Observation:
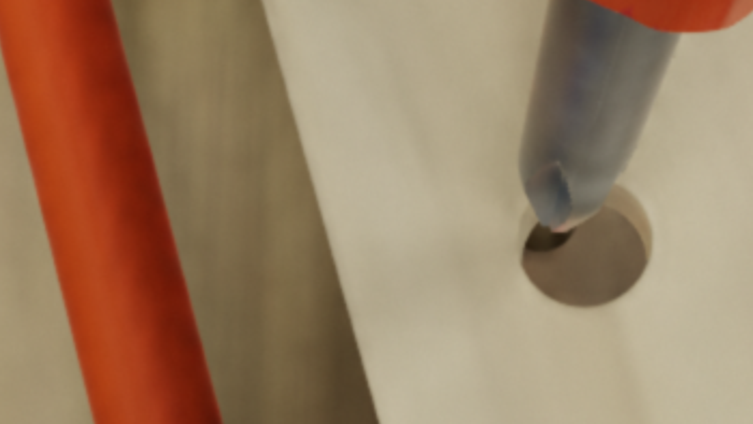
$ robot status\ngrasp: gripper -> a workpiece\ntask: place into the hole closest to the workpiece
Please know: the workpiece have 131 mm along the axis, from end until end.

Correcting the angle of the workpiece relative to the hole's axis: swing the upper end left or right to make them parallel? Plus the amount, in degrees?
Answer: left, 8.6 degrees
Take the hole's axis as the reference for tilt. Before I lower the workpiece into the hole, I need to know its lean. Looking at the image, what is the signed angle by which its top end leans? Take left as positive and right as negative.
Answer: -8.6°
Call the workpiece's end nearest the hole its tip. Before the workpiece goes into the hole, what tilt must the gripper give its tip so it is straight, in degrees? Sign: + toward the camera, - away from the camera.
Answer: -6.3°
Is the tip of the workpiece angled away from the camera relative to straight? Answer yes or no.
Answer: no
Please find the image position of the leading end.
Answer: (556, 214)
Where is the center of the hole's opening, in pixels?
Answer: (584, 240)
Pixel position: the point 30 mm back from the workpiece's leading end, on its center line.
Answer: (602, 57)
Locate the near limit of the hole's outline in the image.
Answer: (586, 305)
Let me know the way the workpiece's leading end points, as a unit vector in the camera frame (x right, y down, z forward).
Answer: [-0.12, 0.23, 0.97]
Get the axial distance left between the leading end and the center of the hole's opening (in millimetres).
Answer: 7.7 mm
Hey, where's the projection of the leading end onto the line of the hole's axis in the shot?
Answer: (584, 218)
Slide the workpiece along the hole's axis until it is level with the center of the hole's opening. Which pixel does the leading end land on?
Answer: (558, 236)
